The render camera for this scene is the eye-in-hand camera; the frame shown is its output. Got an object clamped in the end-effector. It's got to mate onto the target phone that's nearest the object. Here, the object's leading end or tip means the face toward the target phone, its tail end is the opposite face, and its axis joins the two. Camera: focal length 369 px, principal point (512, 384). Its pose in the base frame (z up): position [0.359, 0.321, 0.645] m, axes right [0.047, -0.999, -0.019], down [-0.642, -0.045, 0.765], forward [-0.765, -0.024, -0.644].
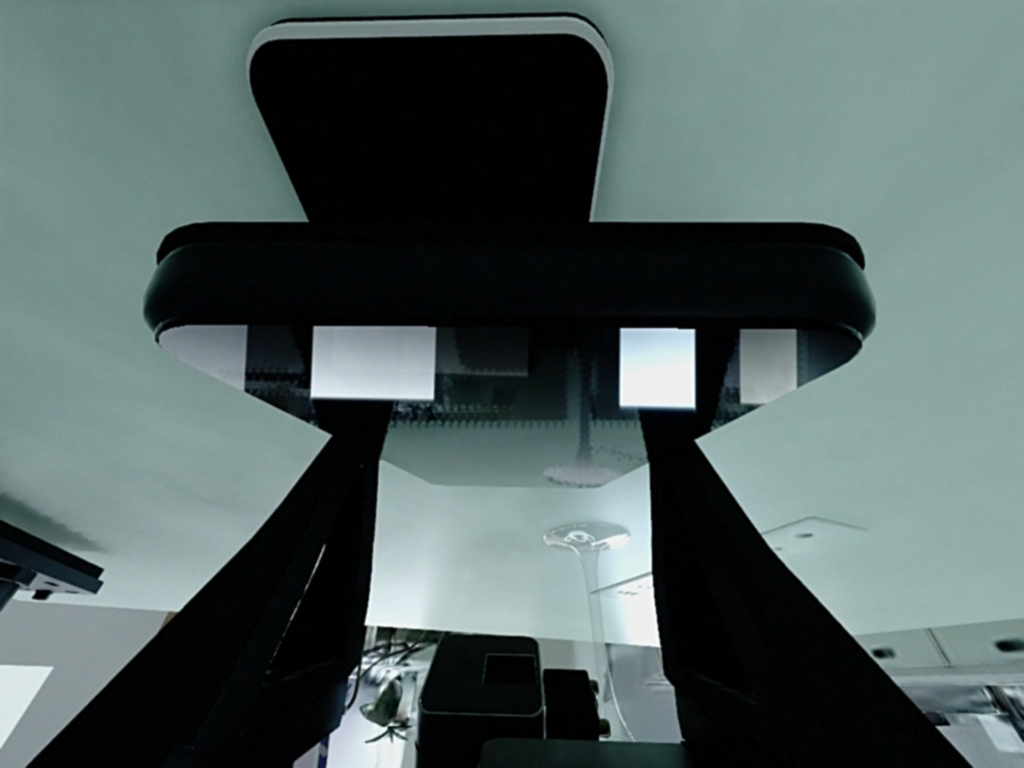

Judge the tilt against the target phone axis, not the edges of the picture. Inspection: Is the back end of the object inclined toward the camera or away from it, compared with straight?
The back end is inclined 19° away from the camera.
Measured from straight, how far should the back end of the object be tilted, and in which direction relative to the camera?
19°, toward the camera
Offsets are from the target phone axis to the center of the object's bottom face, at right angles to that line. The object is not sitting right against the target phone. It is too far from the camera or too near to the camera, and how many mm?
Too far from the camera, by 3 mm.
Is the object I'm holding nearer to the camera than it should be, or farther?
It's farther than it should be.
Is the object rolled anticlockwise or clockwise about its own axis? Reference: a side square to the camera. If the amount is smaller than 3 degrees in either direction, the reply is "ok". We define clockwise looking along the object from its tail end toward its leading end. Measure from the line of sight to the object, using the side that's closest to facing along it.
ok
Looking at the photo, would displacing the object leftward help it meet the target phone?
Yes
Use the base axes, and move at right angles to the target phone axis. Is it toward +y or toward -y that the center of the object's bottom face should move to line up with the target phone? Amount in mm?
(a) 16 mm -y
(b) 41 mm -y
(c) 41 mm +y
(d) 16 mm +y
d
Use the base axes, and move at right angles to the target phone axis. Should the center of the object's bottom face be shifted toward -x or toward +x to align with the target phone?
+x
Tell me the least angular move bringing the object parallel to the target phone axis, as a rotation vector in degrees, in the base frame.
[-1, 19, 0]
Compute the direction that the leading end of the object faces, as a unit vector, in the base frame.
[0.32, 0.01, -0.95]
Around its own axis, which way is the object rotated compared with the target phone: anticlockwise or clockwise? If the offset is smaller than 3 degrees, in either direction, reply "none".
none
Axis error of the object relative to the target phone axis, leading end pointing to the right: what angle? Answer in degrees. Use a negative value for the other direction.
-2
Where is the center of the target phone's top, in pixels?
(466, 346)
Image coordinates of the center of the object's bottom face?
(513, 423)
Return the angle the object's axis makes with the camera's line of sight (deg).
75 degrees
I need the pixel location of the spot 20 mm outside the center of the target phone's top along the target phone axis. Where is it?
(460, 394)
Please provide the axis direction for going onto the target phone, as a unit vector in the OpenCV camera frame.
[0.02, -0.77, 0.64]
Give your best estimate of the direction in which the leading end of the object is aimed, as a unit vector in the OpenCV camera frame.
[0.02, -0.93, 0.36]
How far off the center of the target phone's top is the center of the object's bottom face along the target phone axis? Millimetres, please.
26 mm
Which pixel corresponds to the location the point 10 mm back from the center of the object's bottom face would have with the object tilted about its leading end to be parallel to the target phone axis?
(512, 453)
